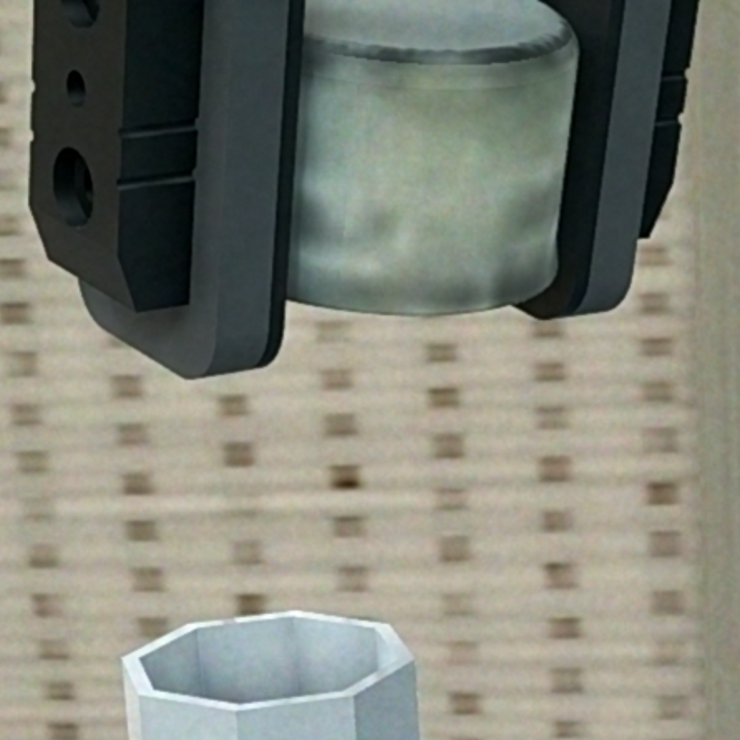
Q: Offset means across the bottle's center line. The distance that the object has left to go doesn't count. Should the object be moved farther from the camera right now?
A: No
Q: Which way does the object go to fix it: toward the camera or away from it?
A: Toward the camera, 3 mm.
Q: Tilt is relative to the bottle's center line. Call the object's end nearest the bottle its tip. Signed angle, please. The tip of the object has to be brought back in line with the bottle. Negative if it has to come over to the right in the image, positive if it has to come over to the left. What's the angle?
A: -8°
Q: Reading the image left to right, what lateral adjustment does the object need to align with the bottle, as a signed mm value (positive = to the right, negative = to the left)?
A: -11 mm
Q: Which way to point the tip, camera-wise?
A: Toward the camera.
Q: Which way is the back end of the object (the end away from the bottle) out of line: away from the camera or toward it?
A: Toward it
